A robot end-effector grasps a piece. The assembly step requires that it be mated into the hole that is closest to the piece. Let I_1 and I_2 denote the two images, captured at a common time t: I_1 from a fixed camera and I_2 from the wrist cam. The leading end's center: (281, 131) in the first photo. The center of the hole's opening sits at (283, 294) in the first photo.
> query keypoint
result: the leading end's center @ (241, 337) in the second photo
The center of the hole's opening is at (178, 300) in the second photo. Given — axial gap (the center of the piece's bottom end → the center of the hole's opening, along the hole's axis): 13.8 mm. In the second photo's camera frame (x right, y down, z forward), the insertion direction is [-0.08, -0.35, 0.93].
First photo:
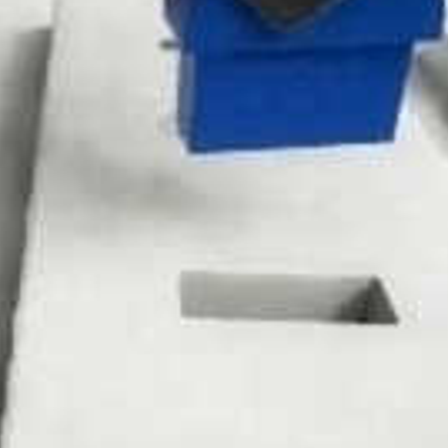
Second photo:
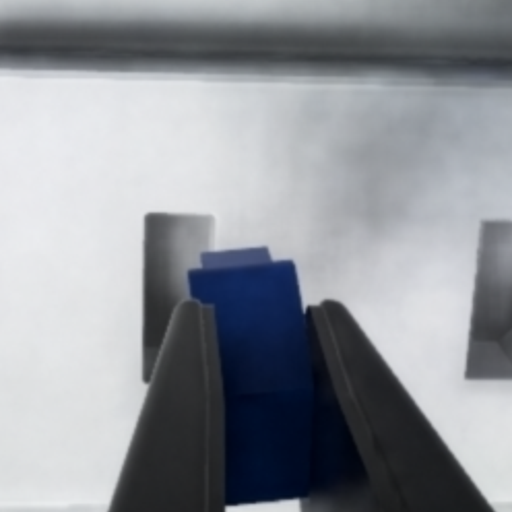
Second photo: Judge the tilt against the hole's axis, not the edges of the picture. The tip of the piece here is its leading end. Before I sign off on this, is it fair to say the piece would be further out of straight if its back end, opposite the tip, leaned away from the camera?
No
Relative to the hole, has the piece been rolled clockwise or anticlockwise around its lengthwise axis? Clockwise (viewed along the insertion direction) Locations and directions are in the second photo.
Anticlockwise
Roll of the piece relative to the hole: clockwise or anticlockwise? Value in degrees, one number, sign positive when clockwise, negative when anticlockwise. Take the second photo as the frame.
-7
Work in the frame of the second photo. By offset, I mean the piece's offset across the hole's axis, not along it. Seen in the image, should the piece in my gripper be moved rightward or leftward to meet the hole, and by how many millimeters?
Leftward, 5.9 mm
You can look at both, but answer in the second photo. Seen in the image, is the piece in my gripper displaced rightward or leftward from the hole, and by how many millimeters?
Rightward, 5.9 mm
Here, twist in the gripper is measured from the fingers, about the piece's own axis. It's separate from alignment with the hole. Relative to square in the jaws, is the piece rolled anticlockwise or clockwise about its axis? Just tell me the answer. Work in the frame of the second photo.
Anticlockwise
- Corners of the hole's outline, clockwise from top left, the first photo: (174, 268), (377, 274), (400, 324), (181, 317)
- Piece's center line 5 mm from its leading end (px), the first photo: (288, 79)
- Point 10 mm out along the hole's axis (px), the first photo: (301, 202)
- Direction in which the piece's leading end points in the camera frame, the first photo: [0.02, 0.83, 0.56]
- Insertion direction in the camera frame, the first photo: [-0.02, 0.83, 0.56]
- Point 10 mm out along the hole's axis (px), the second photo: (181, 335)
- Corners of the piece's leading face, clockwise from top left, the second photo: (200, 252), (267, 246), (281, 418), (216, 425)
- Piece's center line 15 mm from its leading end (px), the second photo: (254, 395)
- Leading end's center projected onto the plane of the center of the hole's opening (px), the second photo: (232, 289)
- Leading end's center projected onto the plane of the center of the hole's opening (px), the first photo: (259, 258)
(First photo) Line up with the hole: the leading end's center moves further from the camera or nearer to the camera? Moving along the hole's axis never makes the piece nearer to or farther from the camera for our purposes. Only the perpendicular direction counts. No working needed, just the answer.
Nearer
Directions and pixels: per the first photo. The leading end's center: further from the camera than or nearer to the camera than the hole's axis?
Further
